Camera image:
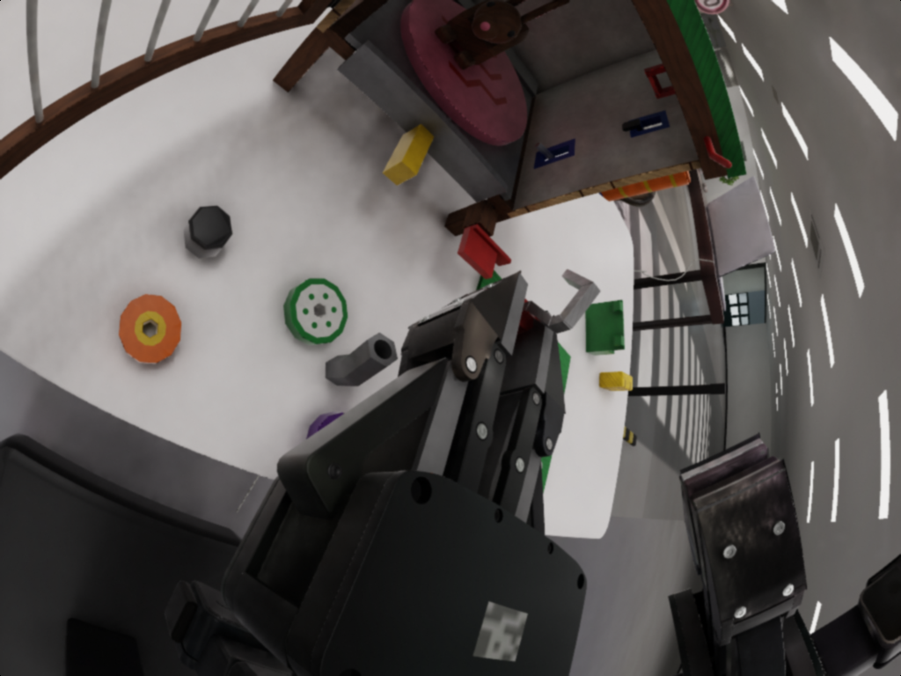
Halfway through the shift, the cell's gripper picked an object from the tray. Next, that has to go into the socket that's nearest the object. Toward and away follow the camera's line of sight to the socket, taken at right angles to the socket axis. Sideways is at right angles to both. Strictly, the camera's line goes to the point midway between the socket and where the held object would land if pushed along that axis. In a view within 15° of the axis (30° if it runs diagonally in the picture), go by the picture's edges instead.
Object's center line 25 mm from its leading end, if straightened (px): (433, 332)
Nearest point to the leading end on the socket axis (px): (385, 347)
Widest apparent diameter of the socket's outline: 21 px
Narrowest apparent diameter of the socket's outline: 16 px
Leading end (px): (402, 354)
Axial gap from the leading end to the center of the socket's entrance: 2 mm
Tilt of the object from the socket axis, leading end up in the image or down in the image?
Up
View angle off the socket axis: 42 degrees
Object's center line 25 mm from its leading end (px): (436, 342)
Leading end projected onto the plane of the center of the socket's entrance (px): (399, 355)
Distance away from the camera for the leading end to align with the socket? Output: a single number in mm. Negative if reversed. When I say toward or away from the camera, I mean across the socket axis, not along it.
-7
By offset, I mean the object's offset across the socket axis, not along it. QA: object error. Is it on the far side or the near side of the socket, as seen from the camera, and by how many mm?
Far side, 7 mm
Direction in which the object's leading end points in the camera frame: [-0.71, 0.25, 0.66]
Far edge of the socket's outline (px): (389, 345)
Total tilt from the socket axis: 11 degrees
